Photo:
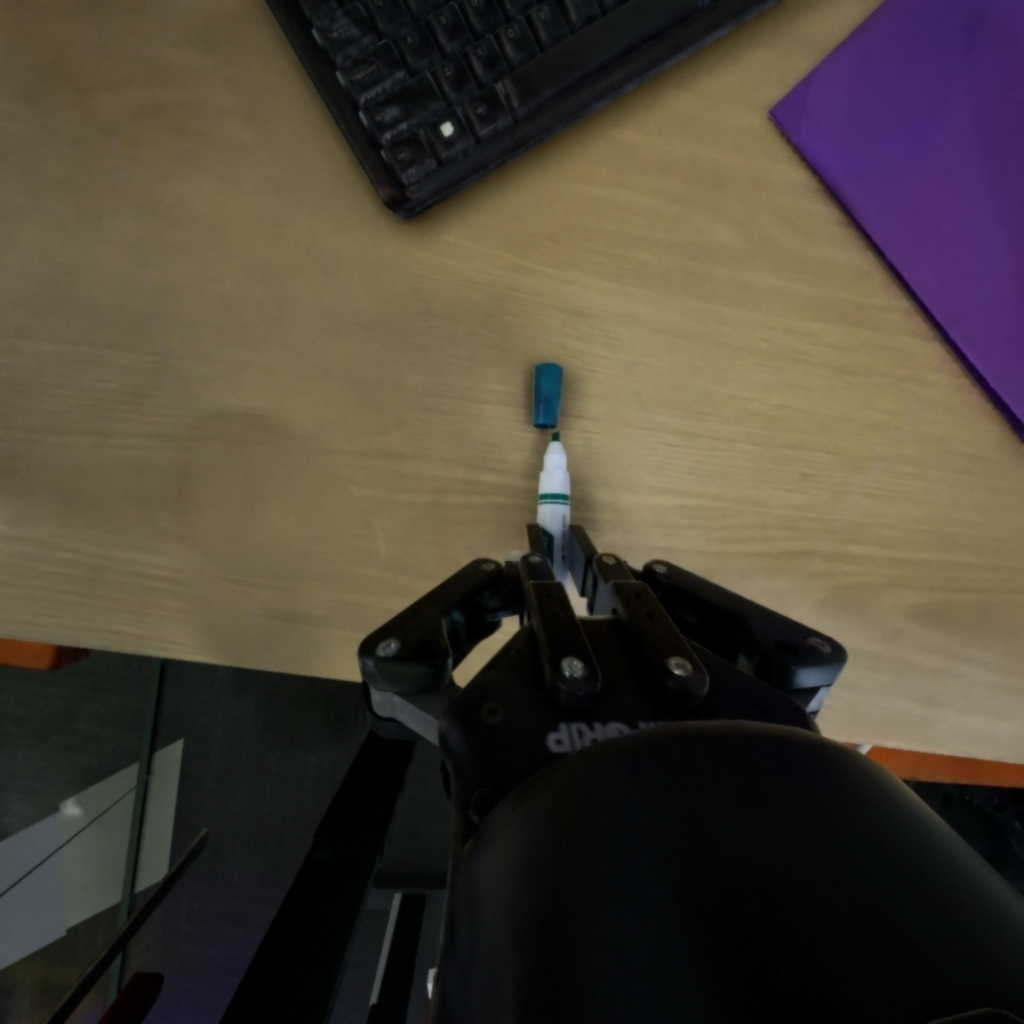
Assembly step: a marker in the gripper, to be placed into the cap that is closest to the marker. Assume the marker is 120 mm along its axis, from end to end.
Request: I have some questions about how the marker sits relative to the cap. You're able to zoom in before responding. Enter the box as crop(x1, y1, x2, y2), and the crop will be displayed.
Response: crop(500, 380, 600, 480)
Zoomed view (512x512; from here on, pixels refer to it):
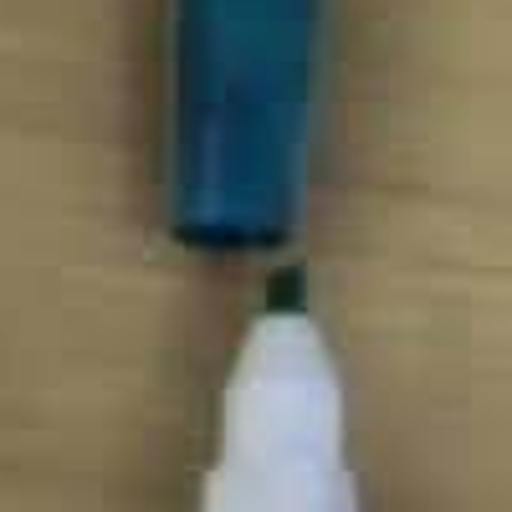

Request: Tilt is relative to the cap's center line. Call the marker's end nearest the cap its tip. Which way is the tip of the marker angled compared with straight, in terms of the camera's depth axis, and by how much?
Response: Away from the camera, 7°

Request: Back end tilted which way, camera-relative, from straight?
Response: Toward the camera.

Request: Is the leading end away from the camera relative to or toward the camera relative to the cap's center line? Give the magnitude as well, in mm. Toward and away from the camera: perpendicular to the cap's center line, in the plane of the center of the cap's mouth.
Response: Hard to tell from this view: probably between 14.0 mm toward and 4.0 mm toward. I'd look again from closer, or from another side.

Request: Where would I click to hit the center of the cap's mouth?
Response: (230, 238)

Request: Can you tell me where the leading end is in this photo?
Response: (289, 259)

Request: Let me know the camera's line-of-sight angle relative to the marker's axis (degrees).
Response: 70 deg

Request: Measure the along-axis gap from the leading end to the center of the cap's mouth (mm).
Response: 3.3 mm

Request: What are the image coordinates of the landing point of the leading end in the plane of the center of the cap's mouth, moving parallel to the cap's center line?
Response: (291, 229)
